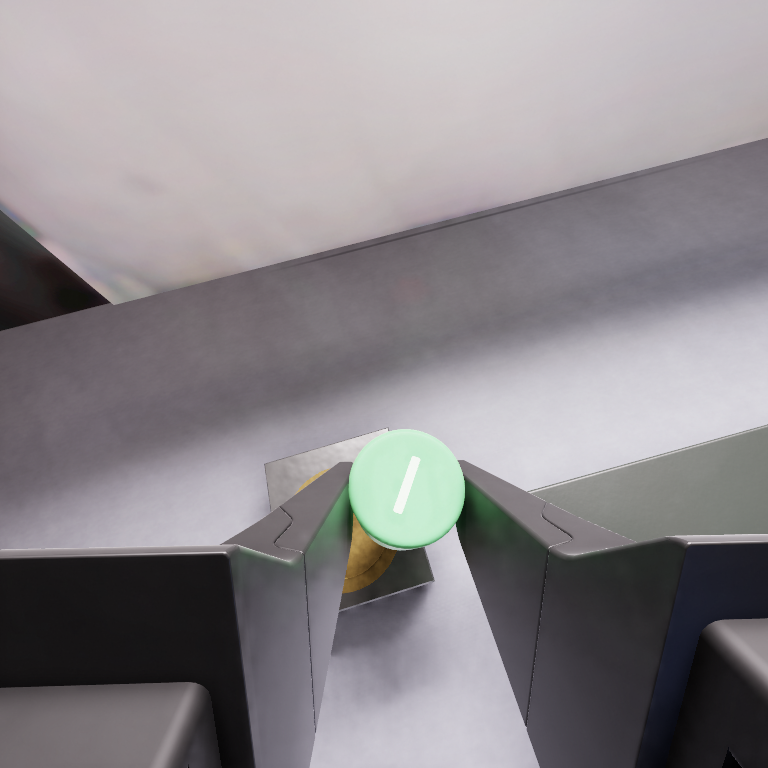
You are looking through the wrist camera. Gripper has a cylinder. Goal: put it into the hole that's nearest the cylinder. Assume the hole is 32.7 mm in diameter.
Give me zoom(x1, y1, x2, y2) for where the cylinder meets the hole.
zoom(240, 360, 590, 710)
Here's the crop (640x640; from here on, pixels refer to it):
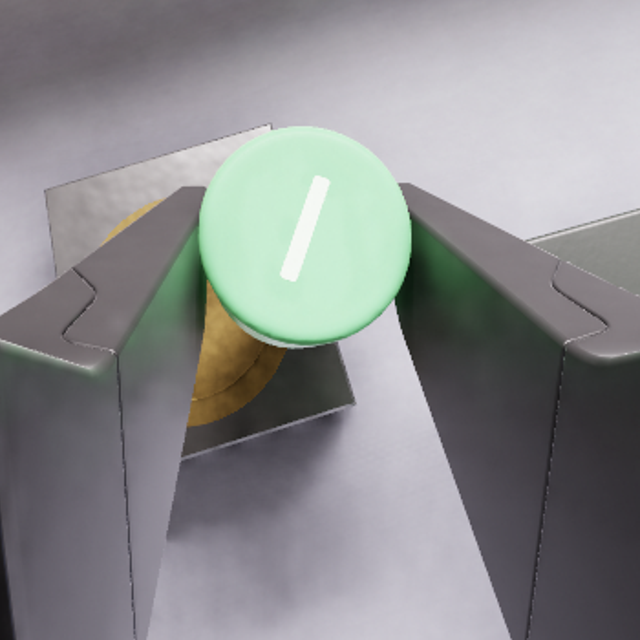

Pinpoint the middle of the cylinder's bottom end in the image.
[293, 256]

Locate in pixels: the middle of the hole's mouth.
[186, 302]

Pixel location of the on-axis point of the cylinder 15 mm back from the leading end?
[299, 242]

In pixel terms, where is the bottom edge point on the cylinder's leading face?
[294, 348]

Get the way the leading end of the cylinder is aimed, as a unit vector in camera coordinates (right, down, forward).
[-0.02, 0.42, 0.91]

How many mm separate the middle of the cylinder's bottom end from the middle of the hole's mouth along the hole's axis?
Unclear when looking along the axis: roughly 8 to 23 mm. A side view would help.

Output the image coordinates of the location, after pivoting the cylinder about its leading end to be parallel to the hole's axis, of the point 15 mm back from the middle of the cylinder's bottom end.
[289, 240]

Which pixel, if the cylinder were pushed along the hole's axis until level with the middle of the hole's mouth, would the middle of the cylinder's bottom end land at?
[296, 268]

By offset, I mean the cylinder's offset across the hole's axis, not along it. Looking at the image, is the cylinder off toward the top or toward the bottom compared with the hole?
It's off toward the top of the image.

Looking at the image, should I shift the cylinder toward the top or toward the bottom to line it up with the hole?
Shift it toward the bottom of the image.

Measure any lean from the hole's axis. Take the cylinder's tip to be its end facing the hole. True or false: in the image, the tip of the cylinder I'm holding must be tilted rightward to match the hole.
True

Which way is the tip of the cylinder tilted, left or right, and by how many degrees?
Left, 6 degrees

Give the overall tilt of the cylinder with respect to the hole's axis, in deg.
6
